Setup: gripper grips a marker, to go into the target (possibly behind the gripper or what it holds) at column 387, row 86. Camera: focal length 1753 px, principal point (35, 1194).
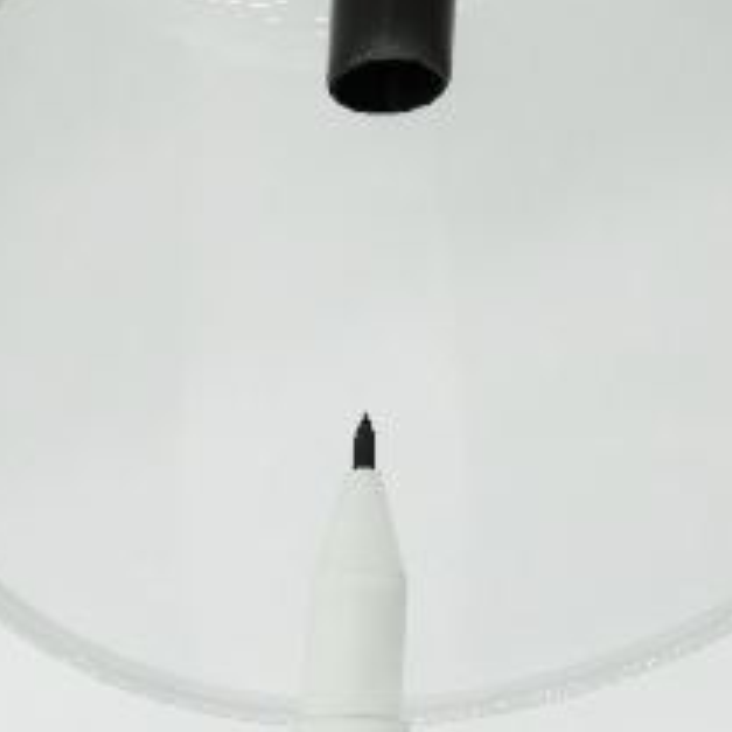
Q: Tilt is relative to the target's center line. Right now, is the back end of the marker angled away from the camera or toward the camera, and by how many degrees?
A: Away from the camera, 4 degrees
